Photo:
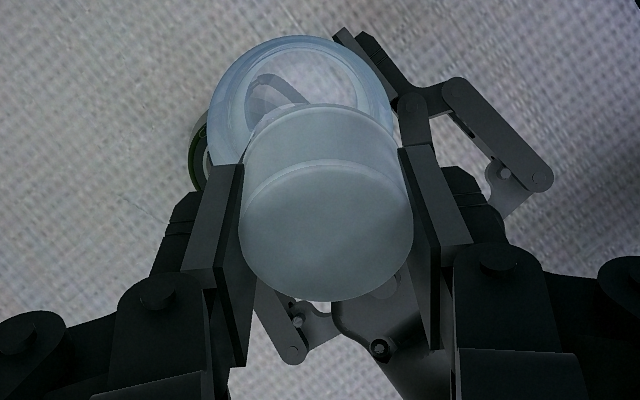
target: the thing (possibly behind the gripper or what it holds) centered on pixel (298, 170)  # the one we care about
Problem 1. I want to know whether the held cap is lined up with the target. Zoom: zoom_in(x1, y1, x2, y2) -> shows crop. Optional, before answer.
zoom_in(150, 90, 400, 340)
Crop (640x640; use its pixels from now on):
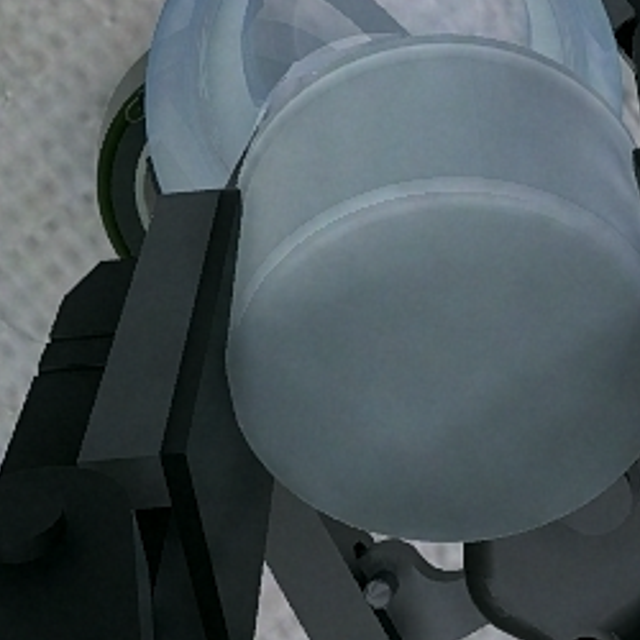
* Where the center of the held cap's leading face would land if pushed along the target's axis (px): (439, 205)
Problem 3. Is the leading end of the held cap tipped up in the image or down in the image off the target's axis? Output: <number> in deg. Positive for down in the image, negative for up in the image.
-19.8
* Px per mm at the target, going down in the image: 11.3
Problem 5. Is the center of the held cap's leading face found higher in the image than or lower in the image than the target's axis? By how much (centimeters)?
0.00 cm
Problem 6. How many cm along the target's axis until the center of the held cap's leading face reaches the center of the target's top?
Unclear from nearly end-on: probably 0.40 to 1.80 cm. A side view would help.
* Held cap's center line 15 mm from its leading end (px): (449, 329)
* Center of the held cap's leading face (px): (442, 223)
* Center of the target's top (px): (381, 205)
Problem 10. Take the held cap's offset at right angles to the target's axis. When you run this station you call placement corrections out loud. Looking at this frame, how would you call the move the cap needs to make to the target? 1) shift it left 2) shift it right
1
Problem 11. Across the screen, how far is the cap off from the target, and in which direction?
5.1 mm to the right
